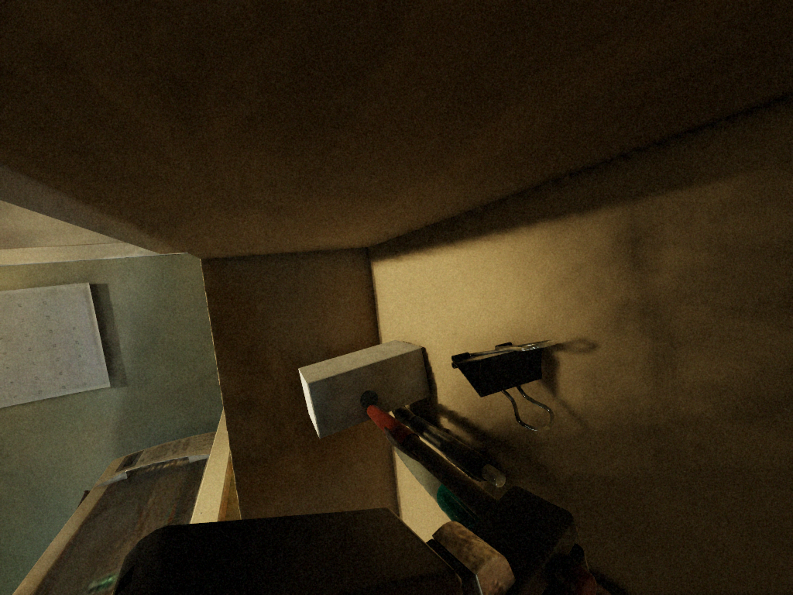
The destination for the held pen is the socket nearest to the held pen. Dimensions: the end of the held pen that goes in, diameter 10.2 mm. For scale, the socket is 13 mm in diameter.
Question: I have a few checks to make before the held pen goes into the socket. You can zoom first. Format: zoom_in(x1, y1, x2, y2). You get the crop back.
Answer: zoom_in(320, 350, 420, 450)
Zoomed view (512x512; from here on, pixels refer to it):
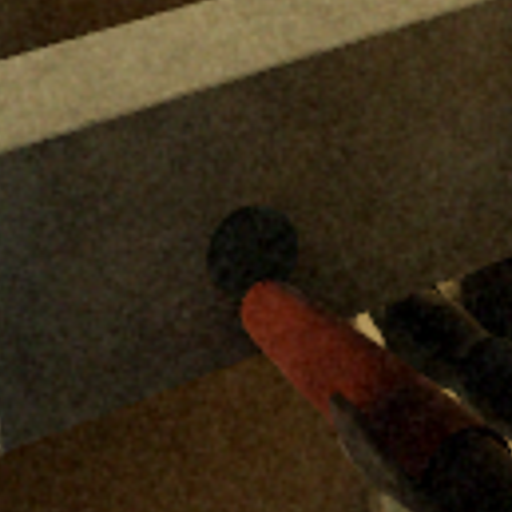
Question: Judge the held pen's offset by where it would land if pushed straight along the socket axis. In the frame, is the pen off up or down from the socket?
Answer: down
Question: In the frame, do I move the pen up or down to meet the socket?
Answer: up
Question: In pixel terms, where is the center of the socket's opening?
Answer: x=253, y=253
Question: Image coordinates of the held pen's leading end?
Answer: x=266, y=307
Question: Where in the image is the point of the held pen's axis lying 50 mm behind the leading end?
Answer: x=444, y=457
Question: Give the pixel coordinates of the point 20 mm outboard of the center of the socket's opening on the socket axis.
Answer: x=304, y=300
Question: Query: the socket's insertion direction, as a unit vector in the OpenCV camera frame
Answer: [-0.39, 0.01, 0.92]
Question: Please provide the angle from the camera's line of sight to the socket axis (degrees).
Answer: 25°
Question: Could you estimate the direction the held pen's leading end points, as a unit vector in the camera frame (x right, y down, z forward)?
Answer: [-0.44, 0.00, 0.90]
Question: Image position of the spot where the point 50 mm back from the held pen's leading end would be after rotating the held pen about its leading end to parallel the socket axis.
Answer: x=421, y=459
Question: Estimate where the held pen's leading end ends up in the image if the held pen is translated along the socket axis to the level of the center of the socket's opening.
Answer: x=257, y=297
